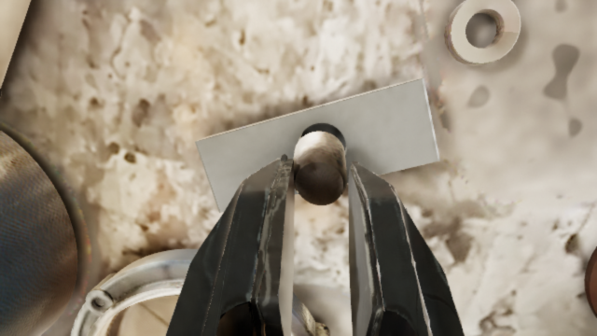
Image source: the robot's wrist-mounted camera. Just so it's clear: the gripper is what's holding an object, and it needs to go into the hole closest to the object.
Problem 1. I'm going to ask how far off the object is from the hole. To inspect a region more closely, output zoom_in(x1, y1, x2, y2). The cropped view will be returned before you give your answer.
zoom_in(270, 90, 380, 200)
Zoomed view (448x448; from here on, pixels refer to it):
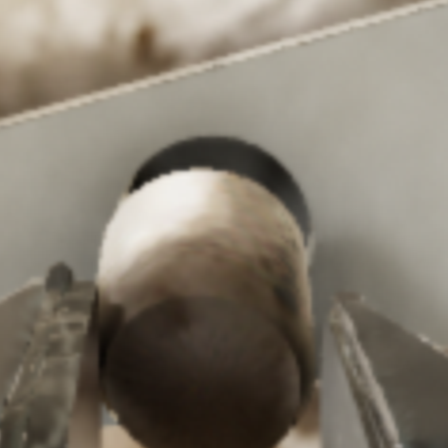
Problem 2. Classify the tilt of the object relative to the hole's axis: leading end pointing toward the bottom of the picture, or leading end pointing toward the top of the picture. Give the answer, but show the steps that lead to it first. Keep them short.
Leading end at (204, 265)
10 mm back along its center line: (201, 333)
If it were straight, that would be at (197, 292)
The difference has a component of 43.1 px toward the bottom of the picture
At about 13.12 px/mm, that's 43.1 / 13.12 = 3.3 mm
Its rear end leans asin(3.3 / 10) = 19° that way, so its leading end points toward the top of the picture
So: up
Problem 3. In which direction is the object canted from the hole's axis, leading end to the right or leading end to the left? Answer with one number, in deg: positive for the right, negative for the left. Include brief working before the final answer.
Leading end at (204, 265)
10 mm back along its center line: (201, 333)
If it were straight, that would be at (197, 292)
The difference has a component of 4.5 px to the right
At about 13.5 px/mm, that's 4.5 / 13.5 = 0.3 mm
Its rear end leans asin(0.3 / 10) = 2° that way, so its leading end points to the left
So: -2
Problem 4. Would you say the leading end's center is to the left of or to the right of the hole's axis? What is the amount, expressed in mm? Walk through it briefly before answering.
Leading end at (204, 265), hole at (214, 242)
Gap along the axis ≈ 9.2 mm
Pushed straight in, it lands at (209, 244)
Its miss has a component of 4.8 px to the left
Scale that way ≈ 11.5 px/mm
Offset = 4.8 / 11.5 = 0.4 mm
So: left, 0.4 mm
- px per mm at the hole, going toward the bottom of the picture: 11.3
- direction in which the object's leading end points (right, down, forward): [0.07, -0.54, 0.84]
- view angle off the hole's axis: 11 degrees
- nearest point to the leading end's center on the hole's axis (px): (209, 262)
